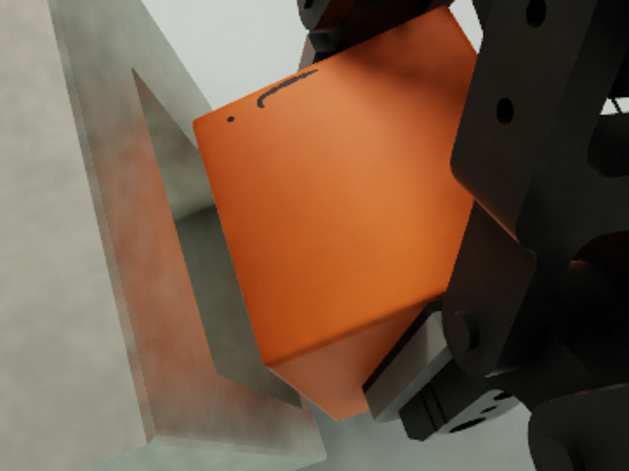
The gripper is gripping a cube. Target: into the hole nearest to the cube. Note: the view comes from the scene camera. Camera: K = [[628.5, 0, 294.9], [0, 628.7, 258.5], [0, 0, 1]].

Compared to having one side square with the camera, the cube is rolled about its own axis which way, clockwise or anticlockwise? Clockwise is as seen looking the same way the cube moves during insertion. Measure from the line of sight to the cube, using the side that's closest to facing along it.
clockwise
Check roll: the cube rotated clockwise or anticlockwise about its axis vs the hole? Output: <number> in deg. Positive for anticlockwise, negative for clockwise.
-6
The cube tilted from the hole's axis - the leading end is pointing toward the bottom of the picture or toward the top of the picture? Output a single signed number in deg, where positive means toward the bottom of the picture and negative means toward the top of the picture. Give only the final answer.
1
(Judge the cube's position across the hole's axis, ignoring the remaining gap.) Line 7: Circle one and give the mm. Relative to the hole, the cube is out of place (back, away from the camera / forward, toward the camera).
Back, away from the camera, 14 mm
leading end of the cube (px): (268, 284)
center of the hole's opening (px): (227, 258)
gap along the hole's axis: 3 mm
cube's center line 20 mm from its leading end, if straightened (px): (362, 246)
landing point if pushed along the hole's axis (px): (255, 289)
